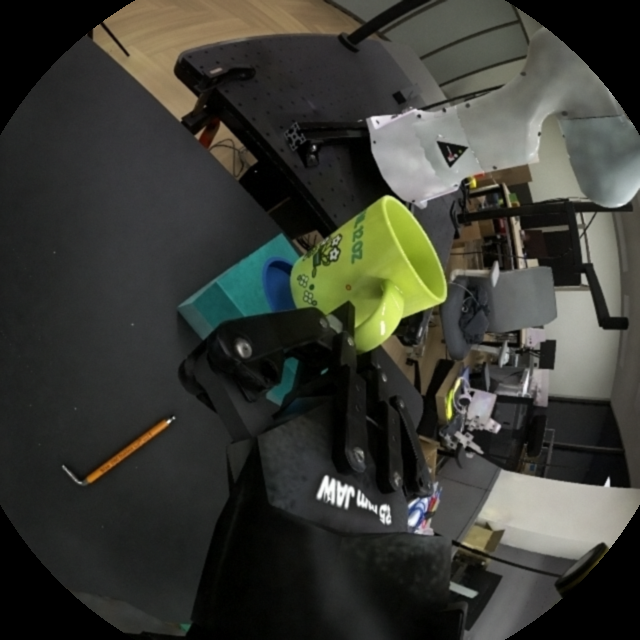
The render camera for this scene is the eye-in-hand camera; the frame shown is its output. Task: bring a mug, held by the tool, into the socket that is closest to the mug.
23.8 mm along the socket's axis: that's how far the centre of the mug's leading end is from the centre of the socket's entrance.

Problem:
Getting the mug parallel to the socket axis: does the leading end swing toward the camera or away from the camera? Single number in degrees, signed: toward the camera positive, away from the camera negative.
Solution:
17

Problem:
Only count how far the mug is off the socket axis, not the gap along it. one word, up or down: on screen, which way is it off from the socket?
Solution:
down

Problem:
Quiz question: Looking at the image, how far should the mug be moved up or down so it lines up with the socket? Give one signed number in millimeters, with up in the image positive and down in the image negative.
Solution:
+9.0 mm

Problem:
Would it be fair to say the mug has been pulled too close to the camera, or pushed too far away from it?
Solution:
pushed

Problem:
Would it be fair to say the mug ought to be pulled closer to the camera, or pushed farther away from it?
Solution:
pulled

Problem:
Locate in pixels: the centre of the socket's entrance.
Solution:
(299, 301)

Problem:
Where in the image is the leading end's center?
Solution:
(326, 296)

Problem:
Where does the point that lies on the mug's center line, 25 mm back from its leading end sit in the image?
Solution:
(347, 285)

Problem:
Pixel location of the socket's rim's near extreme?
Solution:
(276, 312)

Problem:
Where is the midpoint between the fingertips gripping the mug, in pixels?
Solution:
(349, 323)

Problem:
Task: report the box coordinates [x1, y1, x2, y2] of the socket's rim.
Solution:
[265, 260, 326, 344]

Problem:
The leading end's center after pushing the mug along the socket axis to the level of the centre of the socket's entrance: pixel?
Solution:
(305, 308)

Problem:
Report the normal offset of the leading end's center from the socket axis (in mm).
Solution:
10.2 mm
